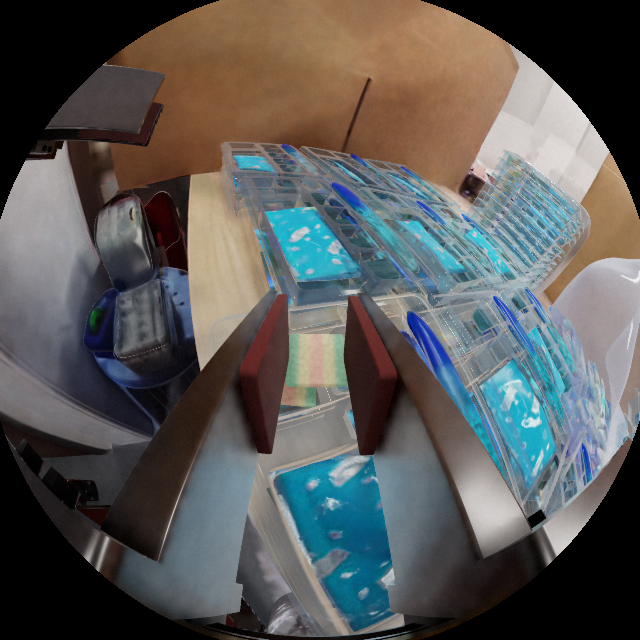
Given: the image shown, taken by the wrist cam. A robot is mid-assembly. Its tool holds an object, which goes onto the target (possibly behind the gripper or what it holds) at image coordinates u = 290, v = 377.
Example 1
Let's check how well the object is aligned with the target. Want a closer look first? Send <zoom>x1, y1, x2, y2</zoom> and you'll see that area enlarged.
<zoom>190, 260, 360, 430</zoom>
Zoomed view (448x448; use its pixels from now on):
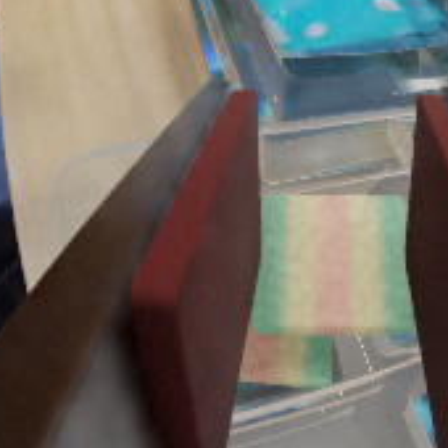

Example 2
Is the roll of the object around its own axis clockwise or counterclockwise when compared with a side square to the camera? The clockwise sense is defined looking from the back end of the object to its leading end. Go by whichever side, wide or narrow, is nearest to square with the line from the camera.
Counterclockwise

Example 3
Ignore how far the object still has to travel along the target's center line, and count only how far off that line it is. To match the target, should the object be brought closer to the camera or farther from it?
Closer

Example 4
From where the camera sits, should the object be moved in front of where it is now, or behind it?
in front

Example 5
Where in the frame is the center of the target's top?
(265, 308)

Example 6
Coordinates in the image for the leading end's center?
(333, 266)

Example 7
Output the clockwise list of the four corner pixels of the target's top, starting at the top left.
(204, 234), (336, 253), (333, 386), (185, 369)

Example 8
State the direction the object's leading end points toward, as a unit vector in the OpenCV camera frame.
[-0.04, 0.69, 0.73]

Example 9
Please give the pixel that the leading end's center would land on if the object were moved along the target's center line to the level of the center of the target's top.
(317, 297)
